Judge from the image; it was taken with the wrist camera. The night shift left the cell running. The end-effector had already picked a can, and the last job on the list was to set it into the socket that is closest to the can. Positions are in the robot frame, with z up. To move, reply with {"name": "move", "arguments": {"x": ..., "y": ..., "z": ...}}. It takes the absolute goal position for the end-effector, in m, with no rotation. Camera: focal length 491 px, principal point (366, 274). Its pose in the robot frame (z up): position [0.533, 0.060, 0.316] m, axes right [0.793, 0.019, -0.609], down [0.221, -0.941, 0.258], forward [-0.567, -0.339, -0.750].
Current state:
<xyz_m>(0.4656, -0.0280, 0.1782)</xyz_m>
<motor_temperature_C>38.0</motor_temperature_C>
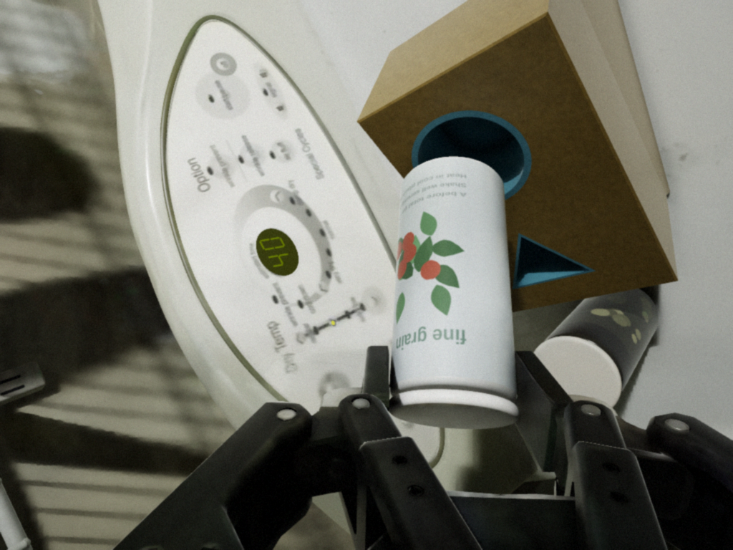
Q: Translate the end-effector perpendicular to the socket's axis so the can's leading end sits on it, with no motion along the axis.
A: {"name": "move", "arguments": {"x": 0.4715, "y": -0.0248, "z": 0.1782}}
